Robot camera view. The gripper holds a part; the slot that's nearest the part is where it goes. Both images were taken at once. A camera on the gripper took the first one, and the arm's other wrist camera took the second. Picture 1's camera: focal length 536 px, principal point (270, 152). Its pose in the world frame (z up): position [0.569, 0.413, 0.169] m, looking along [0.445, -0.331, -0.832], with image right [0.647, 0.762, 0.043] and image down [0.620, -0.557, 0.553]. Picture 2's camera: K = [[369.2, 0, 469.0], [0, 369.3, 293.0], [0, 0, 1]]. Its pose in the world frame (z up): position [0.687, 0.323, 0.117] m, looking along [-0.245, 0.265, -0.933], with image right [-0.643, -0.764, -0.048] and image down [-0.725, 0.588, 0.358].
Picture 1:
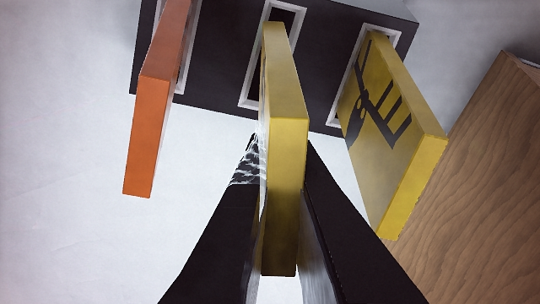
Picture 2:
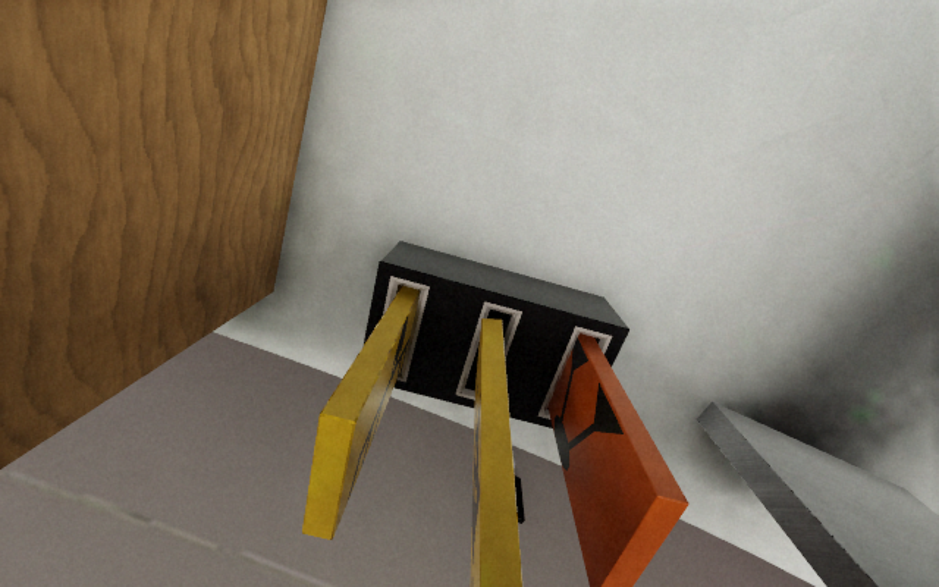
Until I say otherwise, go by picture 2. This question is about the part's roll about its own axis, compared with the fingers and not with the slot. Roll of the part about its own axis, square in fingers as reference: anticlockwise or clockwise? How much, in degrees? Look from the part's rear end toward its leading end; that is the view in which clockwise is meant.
clockwise, 1.4°

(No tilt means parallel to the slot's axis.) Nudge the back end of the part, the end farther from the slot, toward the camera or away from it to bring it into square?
Toward the camera

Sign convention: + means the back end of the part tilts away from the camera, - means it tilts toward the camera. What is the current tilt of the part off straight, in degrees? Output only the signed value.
+9.7

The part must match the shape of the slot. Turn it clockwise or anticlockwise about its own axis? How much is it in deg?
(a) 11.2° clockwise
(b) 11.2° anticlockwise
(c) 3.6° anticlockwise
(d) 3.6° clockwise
a

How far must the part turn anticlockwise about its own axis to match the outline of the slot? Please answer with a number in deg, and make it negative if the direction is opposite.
-11.2

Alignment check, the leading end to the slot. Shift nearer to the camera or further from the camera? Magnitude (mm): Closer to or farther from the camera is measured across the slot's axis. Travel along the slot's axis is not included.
further, 2 mm

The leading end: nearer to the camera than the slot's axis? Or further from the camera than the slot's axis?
nearer
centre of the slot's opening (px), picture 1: (270, 59)
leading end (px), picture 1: (270, 71)
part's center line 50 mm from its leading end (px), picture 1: (275, 123)
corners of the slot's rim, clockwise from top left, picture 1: (269, 4), (300, 11), (271, 108), (243, 103)
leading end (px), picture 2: (487, 357)
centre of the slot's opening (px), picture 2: (487, 355)
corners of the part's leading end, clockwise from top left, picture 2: (481, 317), (502, 319), (493, 391), (475, 390)
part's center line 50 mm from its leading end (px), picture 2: (490, 492)
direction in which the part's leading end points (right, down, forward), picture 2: [0.03, -0.51, 0.86]
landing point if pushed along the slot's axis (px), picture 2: (487, 350)
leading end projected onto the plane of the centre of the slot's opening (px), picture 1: (269, 65)
